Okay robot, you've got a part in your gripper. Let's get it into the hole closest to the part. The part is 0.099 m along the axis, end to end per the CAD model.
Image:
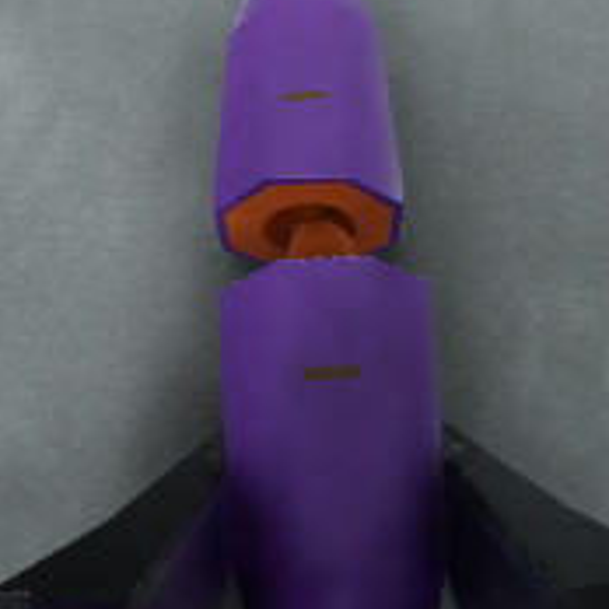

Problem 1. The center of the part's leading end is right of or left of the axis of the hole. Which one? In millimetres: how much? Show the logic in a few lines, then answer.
Leading end at (319, 226), hole at (309, 228)
Gap along the axis ≈ 2.2 mm
Pushed straight in, it lands at (319, 215)
Its miss has a component of 10.2 px right
Scale that way ≈ 5.53 px/mm
Offset = 10.2 / 5.53 = 1.8 mm
Final answer: Right, 1.8 mm

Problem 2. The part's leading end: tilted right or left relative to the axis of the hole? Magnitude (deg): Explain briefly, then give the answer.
Leading end at (319, 226)
50 mm back along its center line: (336, 511)
If it were straight, that would be at (329, 511)
The difference has a component of 7.3 px right
At about 6.54 px/mm, that's 7.3 / 6.54 = 1.1 mm
Its tail end leans asin(1.1 / 50) = 1° that way, so its leading end points left
Final answer: Left, 1 deg

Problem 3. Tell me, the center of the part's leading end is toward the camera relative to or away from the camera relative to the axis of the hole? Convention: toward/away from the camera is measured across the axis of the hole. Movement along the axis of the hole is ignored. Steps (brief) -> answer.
Leading end at (319, 226), hole at (309, 228)
Gap along the axis ≈ 2.2 mm
Pushed straight in, it lands at (319, 215)
Its miss has a component of 12.3 px toward the camera
Scale that way ≈ 2.75 px/mm
Offset = 12.3 / 2.75 = 4.5 mm
Final answer: Toward
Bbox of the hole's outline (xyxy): [264, 205, 354, 249]
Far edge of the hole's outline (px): (310, 249)
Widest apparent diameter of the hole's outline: 90 px
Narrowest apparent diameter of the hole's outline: 44 px
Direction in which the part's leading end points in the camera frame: [-0.04, -0.88, 0.47]
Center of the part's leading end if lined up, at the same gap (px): (309, 238)
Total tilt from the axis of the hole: 1 deg
